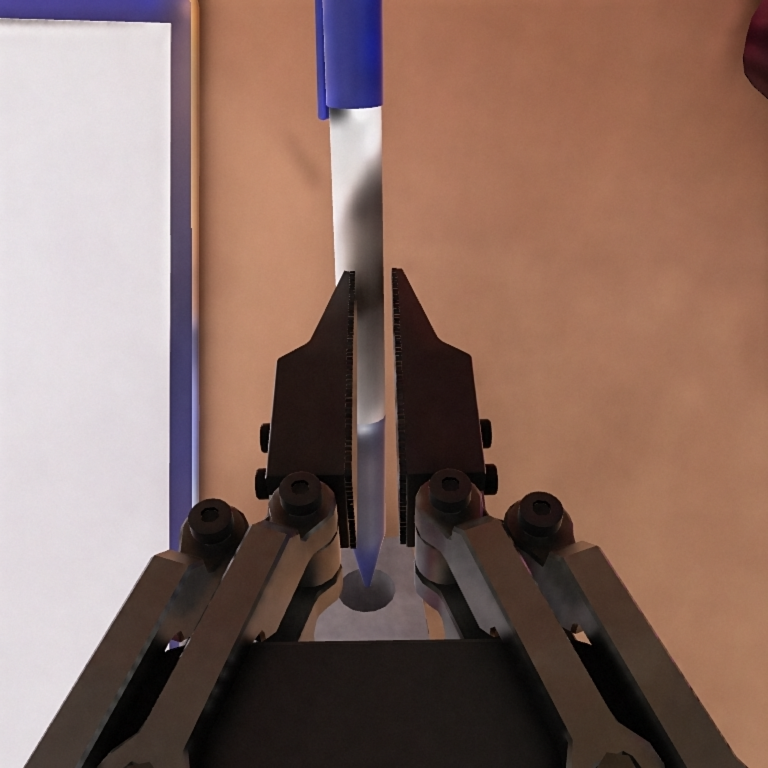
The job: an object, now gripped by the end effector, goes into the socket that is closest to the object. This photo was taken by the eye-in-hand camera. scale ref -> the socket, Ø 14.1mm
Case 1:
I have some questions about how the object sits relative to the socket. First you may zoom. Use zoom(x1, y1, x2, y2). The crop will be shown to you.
zoom(280, 440, 480, 640)
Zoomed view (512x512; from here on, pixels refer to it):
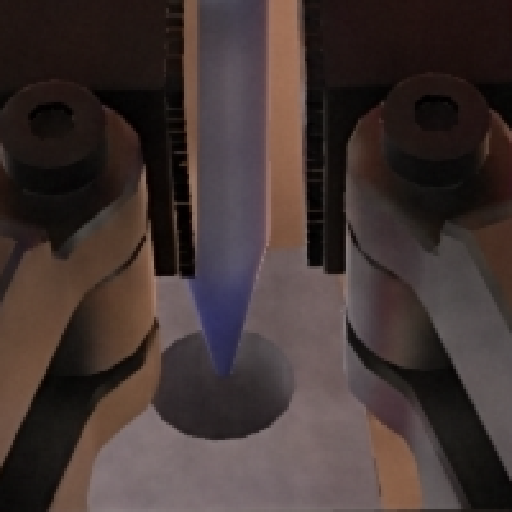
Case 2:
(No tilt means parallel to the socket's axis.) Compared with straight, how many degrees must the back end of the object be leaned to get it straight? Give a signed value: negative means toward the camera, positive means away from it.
-9.2°
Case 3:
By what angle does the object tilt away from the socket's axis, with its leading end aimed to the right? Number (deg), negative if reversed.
-0.5
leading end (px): (224, 371)
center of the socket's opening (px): (221, 382)
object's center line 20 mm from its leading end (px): (219, 197)
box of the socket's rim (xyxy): [148, 328, 294, 440]
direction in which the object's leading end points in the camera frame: [0.01, 0.90, 0.44]
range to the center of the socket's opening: 22.8 cm
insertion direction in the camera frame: [0.01, 0.82, 0.57]
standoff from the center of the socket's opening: 1.5 mm
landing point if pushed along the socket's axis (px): (224, 382)
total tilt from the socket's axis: 9.2°
